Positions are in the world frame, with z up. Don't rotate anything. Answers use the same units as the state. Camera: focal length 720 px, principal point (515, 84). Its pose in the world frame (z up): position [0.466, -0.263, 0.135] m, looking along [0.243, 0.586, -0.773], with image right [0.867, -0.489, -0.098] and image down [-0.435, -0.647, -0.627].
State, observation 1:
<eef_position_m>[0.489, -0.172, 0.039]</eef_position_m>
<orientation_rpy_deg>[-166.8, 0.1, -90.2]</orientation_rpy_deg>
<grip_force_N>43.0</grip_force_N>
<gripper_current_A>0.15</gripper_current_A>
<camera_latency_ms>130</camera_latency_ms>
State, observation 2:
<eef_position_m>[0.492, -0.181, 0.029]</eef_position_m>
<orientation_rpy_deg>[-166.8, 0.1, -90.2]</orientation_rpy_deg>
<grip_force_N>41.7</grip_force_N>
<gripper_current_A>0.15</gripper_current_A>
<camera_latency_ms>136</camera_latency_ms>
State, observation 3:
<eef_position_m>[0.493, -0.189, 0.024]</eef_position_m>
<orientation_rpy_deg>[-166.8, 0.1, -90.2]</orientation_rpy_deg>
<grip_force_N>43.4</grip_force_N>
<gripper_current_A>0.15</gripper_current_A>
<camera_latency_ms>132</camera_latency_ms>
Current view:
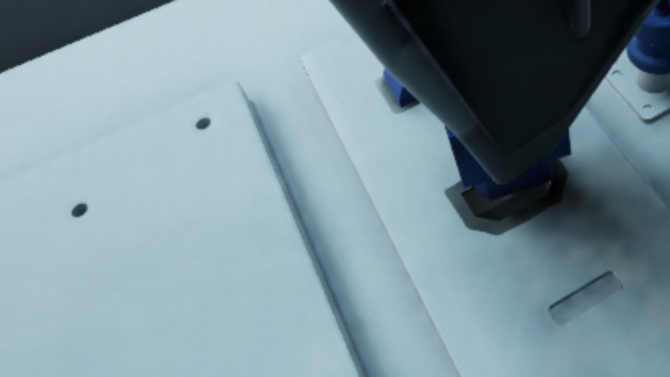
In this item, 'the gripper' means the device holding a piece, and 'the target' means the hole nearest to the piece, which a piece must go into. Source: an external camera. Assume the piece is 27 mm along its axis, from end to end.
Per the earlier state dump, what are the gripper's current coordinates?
[0.493, -0.189, 0.024]
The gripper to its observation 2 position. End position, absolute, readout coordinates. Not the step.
[0.492, -0.181, 0.029]
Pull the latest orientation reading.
[-166.8, 0.1, -90.2]
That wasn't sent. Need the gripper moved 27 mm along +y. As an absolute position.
[0.493, -0.162, 0.024]
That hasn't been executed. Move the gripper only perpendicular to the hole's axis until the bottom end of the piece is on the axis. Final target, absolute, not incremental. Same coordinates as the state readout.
[0.491, -0.190, 0.024]
